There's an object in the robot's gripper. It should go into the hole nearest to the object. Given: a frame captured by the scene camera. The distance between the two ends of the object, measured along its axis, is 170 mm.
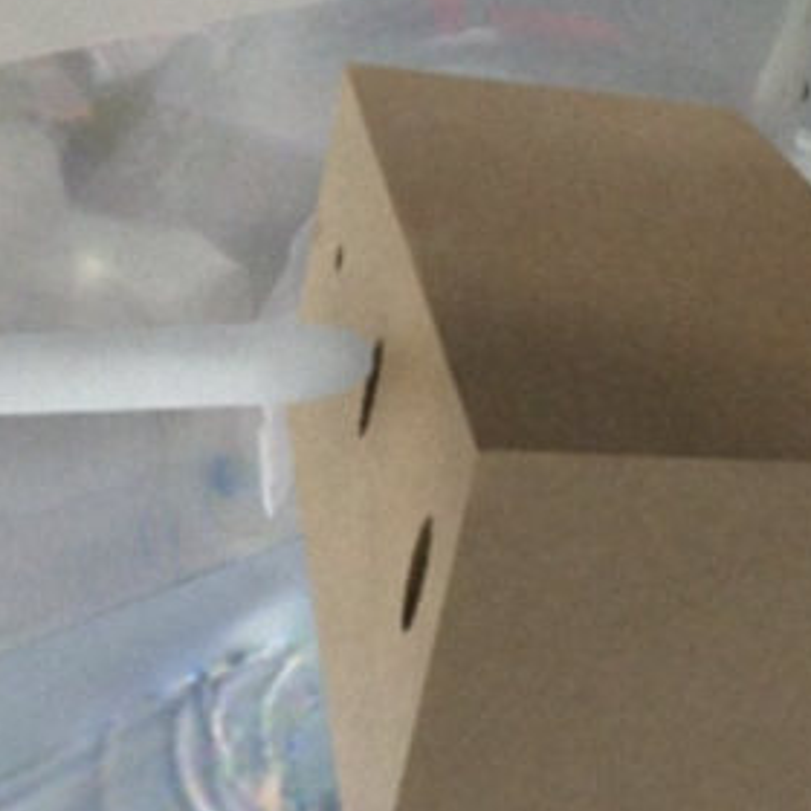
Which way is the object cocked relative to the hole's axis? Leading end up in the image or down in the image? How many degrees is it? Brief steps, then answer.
Leading end at (372, 359)
20 mm back along its center line: (105, 370)
If it were straight, that would be at (106, 344)
The difference has a component of 26.1 px down in the image
At about 13.93 px/mm, that's 26.1 / 13.93 = 1.9 mm
Its tail end leans asin(1.9 / 20) = 5° that way, so its leading end points up in the image
Answer: Up, 5°

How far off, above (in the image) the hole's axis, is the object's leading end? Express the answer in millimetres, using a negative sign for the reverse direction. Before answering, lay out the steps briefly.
Leading end at (372, 359), hole at (370, 388)
Gap along the axis ≈ 0.5 mm
Pushed straight in, it lands at (378, 360)
Its miss has a component of 28.4 px up in the image
Scale that way ≈ 13.15 px/mm
Offset = 28.4 / 13.15 = 2.2 mm
Answer: +2.2

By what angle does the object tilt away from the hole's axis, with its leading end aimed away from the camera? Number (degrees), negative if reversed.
-5

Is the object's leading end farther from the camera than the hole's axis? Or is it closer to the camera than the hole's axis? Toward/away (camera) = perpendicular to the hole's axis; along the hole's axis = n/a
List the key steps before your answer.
Leading end at (372, 359), hole at (370, 388)
Gap along the axis ≈ 0.5 mm
Pushed straight in, it lands at (378, 360)
Its miss has a component of 5.3 px closer to the camera
Scale that way ≈ 2.74 px/mm
Offset = 5.3 / 2.74 = 1.9 mm
Answer: Closer
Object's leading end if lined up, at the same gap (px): (365, 387)
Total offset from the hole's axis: 2.9 mm
